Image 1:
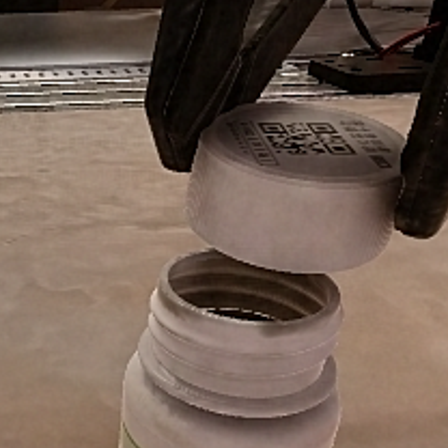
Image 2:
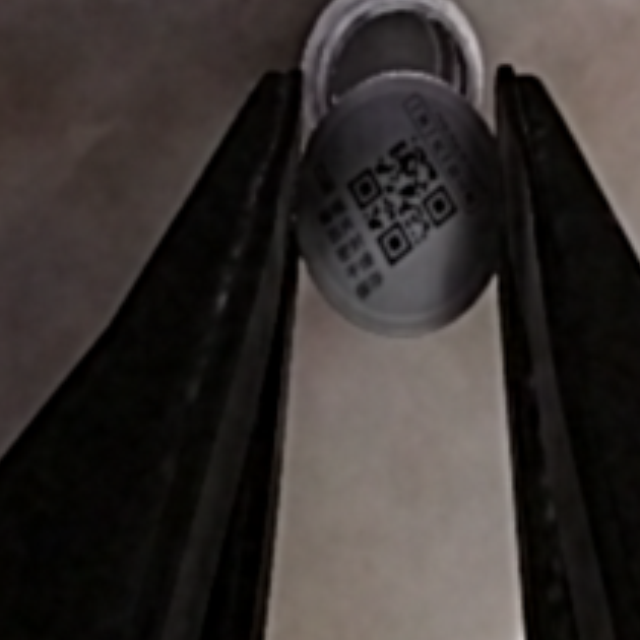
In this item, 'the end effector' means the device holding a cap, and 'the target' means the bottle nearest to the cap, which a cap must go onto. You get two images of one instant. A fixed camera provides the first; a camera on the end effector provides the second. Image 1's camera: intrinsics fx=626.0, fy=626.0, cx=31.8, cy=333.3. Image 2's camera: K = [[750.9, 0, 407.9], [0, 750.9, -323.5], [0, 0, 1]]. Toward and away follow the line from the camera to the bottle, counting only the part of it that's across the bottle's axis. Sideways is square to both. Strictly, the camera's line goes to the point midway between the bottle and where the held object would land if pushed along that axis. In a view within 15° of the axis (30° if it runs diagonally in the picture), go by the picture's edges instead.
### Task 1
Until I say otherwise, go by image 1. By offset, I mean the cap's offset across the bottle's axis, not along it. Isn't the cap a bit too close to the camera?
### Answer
No
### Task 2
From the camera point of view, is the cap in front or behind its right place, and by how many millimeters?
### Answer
Behind, 11 mm
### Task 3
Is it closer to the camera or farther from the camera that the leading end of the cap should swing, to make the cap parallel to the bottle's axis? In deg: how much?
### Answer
closer, 7°
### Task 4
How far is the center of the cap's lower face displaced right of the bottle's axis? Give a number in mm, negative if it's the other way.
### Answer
3
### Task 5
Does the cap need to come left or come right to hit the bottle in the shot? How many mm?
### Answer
Left, 3 mm
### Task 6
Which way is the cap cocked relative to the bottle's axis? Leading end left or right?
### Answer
left
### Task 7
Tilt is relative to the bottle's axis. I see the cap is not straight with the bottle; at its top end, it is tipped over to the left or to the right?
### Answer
It is tipped to the right.
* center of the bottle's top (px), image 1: (246, 281)
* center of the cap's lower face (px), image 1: (281, 219)
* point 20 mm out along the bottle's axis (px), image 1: (275, 117)
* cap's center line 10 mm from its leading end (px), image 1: (302, 148)
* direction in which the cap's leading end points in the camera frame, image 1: [0.01, 0.77, 0.64]
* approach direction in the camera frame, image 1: [0.02, 0.85, 0.53]
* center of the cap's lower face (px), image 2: (403, 187)
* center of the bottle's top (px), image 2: (402, 86)
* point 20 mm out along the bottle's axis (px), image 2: (417, 103)
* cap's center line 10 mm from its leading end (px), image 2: (402, 195)
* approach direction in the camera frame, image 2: [-0.09, 0.40, 0.91]
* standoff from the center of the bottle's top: 5 mm
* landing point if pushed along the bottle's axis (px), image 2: (400, 179)
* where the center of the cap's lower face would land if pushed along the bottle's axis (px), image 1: (275, 250)
